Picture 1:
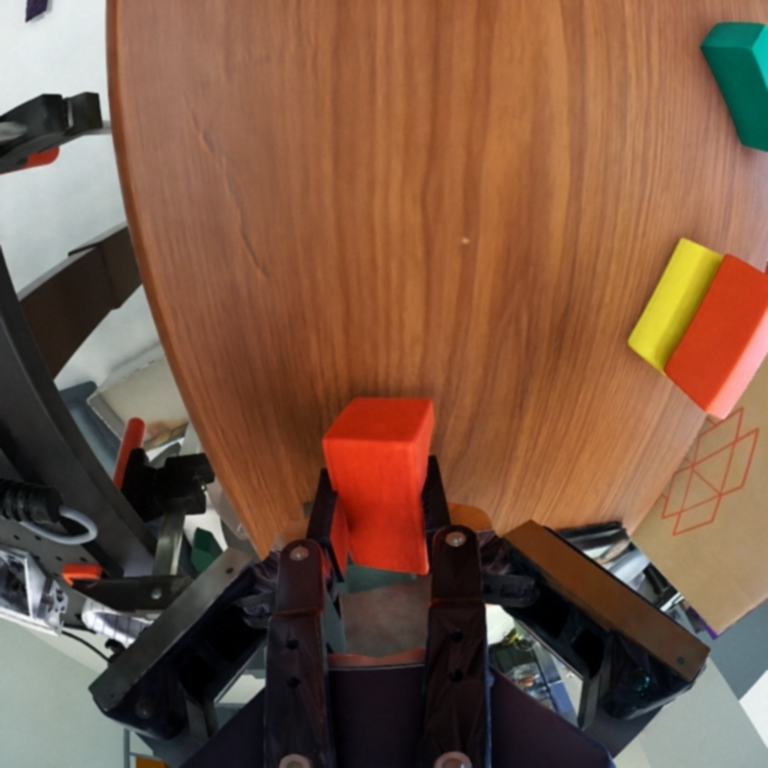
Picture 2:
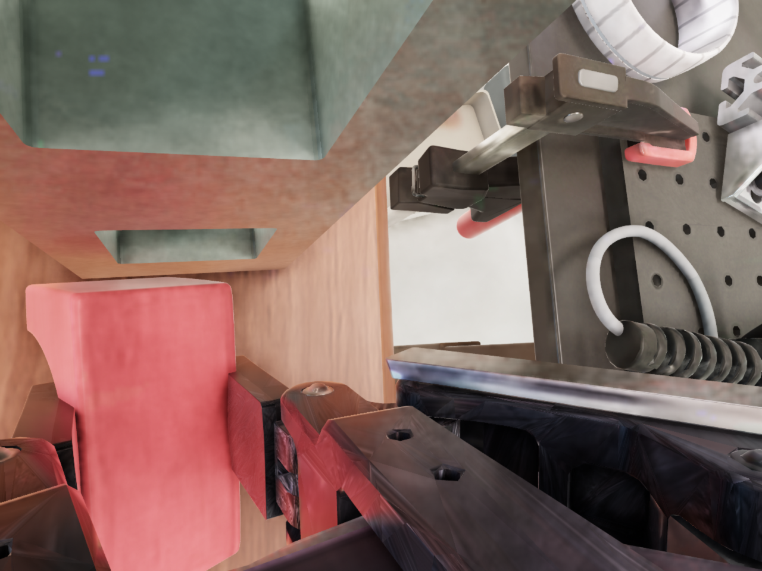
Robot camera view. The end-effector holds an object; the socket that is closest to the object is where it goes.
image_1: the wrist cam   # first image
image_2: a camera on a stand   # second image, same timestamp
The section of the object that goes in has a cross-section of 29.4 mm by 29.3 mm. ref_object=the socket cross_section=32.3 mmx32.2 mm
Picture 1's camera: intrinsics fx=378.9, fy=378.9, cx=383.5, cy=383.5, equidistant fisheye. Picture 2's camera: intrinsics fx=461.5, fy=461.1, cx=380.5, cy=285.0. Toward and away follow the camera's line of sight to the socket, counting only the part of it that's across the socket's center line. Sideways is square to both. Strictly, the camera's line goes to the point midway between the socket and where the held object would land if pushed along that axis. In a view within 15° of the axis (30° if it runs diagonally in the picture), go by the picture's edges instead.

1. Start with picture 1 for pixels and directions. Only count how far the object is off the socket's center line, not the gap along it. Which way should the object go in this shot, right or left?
It should go left.
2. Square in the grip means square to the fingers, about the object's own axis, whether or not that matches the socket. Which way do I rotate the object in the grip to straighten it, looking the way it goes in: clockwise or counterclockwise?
counterclockwise
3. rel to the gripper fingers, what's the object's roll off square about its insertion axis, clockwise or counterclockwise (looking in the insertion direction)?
clockwise
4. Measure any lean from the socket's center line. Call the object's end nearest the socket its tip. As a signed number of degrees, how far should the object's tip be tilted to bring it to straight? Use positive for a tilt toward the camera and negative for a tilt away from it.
-13°
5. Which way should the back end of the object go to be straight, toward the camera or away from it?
Toward the camera, by 13°.
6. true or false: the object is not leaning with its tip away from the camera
true
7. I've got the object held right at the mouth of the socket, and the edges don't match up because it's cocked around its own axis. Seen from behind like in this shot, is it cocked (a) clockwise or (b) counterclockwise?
a
